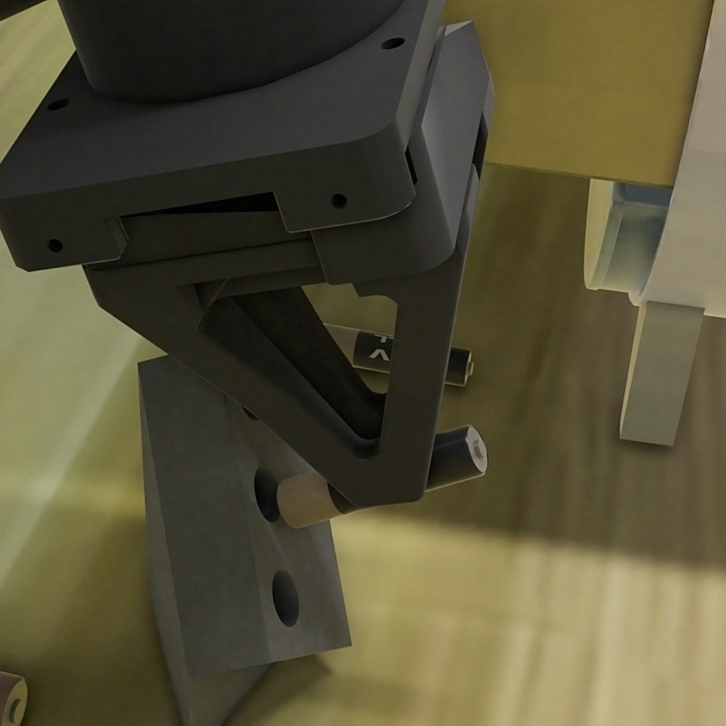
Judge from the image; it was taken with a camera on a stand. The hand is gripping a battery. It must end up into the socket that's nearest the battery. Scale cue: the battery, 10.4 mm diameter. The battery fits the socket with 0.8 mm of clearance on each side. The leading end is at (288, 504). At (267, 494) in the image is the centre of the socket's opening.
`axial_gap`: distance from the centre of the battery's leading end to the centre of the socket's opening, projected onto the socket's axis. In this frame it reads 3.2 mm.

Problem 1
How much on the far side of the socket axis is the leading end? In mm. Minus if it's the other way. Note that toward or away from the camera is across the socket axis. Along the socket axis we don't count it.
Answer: 1.9

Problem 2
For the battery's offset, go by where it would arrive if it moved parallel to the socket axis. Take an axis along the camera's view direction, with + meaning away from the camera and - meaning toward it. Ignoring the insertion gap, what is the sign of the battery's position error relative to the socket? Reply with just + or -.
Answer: +

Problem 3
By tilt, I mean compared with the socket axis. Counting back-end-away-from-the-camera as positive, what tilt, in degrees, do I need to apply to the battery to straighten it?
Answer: 2 degrees

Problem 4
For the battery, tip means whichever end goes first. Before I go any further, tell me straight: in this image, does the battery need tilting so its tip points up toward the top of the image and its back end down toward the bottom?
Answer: Yes

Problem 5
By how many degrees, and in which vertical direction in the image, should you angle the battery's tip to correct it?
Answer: 4° up

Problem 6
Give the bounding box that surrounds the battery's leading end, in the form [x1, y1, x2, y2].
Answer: [275, 480, 301, 529]

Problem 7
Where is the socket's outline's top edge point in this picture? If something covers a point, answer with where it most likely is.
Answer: (261, 465)

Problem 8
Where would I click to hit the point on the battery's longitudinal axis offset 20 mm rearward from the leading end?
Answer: (373, 480)

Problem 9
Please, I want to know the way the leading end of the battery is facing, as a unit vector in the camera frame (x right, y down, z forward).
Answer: [-0.87, 0.28, 0.39]

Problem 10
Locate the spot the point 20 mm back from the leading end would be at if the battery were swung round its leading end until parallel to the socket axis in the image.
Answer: (376, 485)

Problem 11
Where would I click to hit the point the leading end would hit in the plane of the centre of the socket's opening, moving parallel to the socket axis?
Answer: (274, 507)

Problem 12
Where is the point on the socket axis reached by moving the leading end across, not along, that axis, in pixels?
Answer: (281, 491)
